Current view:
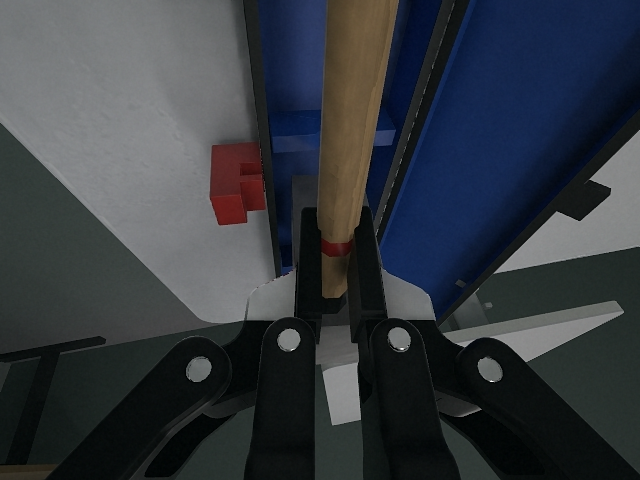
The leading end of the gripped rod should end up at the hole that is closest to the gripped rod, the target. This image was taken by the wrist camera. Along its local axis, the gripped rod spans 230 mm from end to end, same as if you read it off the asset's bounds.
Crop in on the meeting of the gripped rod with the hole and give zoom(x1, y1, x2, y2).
zoom(260, 200, 410, 350)
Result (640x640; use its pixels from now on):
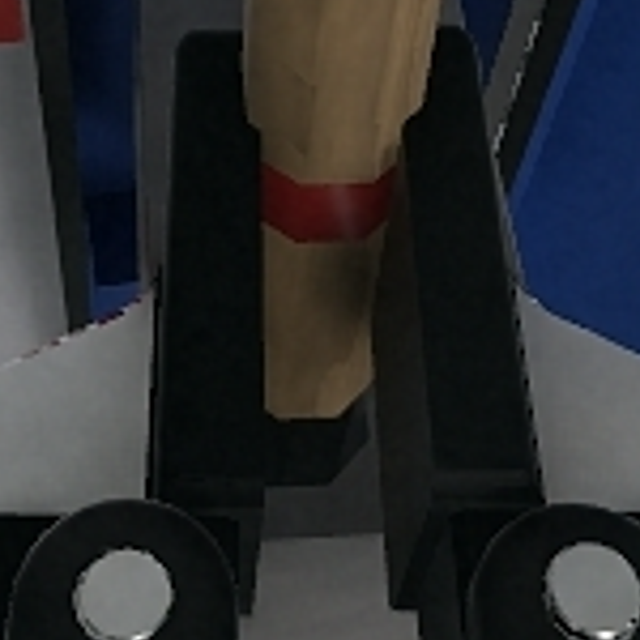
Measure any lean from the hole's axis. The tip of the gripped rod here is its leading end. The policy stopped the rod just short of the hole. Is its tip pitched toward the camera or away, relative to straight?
Its tip is pitched toward the camera.
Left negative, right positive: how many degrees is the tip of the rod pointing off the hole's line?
3°
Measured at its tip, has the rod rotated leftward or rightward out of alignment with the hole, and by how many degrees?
Rightward, 3°
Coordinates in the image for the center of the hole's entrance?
[288, 412]
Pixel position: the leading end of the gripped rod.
[299, 365]
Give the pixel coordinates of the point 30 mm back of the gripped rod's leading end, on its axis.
[327, 113]
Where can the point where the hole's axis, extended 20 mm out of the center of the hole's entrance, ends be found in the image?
[310, 303]
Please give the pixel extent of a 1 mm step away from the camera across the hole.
9.8
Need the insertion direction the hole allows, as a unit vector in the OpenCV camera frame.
[-0.07, 0.59, 0.81]
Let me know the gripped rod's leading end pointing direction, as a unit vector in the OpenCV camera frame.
[-0.04, 0.70, 0.71]
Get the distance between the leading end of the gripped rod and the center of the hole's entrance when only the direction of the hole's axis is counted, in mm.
10 mm
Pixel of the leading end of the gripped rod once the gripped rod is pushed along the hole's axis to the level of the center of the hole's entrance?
[290, 413]
